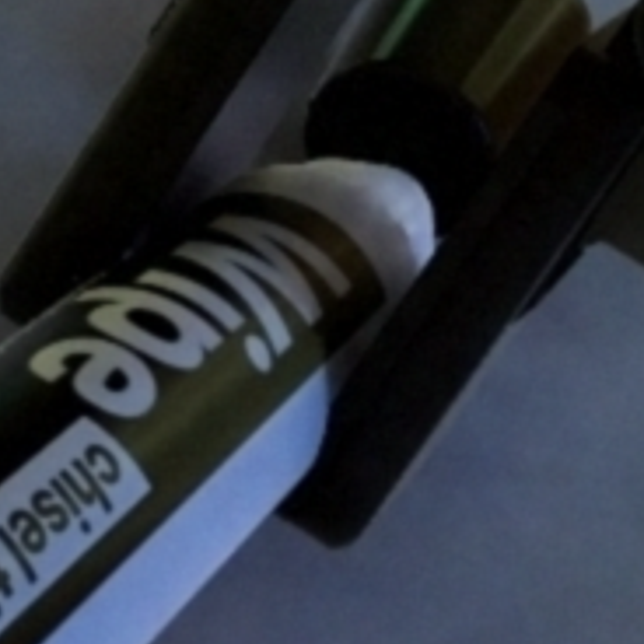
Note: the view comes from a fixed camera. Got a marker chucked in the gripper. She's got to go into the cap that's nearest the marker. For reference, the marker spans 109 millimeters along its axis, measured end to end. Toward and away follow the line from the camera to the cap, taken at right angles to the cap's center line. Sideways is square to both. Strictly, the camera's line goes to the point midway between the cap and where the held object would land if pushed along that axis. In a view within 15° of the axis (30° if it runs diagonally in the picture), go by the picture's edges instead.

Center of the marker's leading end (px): (383, 215)
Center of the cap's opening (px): (397, 154)
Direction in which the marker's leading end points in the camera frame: [0.19, -0.29, 0.94]
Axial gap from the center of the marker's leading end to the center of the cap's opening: 7.6 mm
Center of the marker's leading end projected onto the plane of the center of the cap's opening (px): (415, 166)

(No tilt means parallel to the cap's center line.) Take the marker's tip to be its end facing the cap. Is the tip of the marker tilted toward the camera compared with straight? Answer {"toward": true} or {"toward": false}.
{"toward": false}
